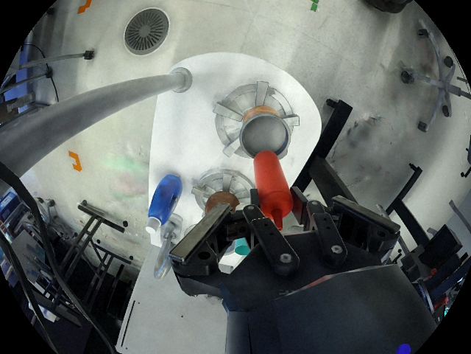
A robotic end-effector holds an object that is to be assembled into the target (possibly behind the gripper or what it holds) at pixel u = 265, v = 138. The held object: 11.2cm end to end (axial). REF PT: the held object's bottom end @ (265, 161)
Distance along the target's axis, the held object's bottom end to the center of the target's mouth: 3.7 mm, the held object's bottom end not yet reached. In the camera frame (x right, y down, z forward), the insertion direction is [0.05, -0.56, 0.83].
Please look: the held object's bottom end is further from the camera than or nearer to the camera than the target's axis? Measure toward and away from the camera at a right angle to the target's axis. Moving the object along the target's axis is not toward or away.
Further
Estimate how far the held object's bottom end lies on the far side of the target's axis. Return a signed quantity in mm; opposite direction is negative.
+30.9
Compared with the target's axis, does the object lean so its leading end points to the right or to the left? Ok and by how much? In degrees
0.3 deg left
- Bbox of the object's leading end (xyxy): [253, 150, 278, 172]
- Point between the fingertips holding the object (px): (273, 196)
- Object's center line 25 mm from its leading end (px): (268, 171)
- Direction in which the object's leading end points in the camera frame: [0.04, -0.56, 0.83]
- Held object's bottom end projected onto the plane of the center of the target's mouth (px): (265, 160)
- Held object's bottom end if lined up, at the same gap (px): (265, 139)
